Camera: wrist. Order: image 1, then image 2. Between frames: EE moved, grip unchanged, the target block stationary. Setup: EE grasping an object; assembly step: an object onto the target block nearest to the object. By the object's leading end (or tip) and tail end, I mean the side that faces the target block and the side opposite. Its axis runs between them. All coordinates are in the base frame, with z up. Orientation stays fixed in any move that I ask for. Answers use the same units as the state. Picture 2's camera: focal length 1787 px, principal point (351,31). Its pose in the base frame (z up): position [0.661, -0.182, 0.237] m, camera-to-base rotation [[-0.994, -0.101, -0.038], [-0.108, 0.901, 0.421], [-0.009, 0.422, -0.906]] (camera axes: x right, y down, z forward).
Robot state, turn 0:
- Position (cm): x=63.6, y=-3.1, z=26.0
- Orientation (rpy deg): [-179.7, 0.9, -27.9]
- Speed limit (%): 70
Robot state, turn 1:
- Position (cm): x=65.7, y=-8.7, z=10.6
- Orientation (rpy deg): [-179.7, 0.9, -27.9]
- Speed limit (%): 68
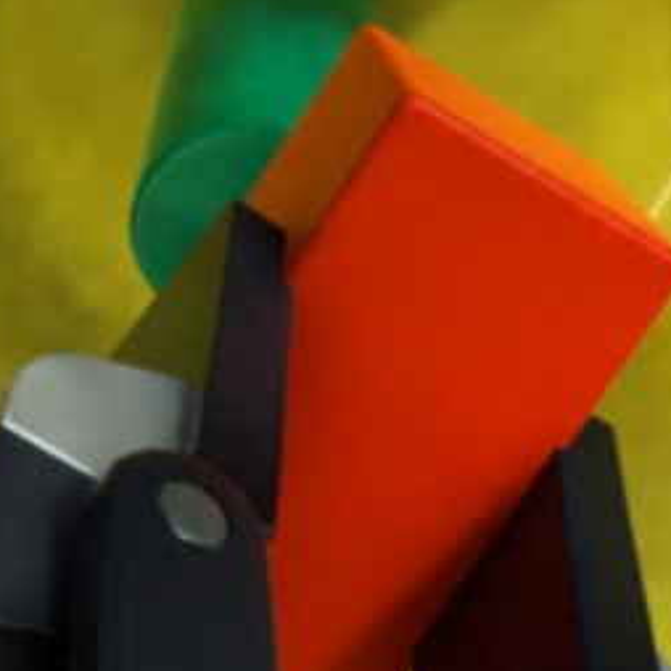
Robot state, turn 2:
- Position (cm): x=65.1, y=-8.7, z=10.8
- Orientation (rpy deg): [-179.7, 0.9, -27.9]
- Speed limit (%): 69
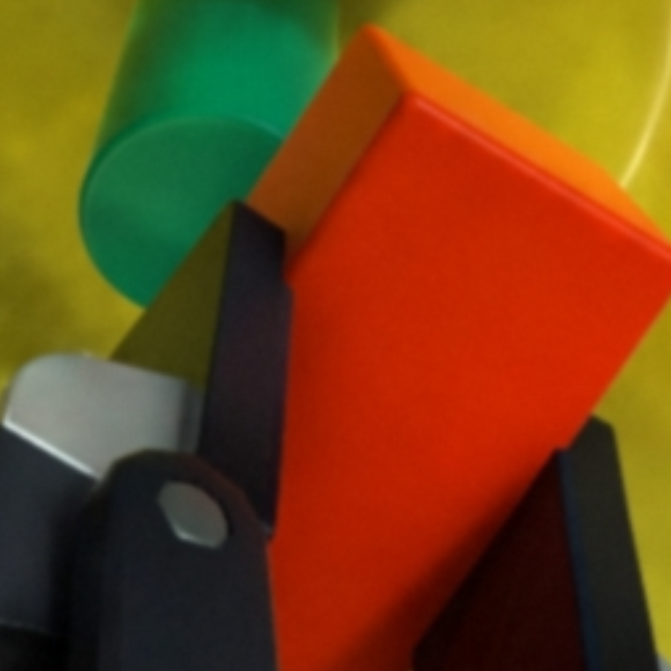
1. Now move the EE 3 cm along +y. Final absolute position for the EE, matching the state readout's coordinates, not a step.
x=65.1, y=-5.7, z=10.8
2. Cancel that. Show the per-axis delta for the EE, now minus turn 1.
x=-0.6, y=0.0, z=0.2
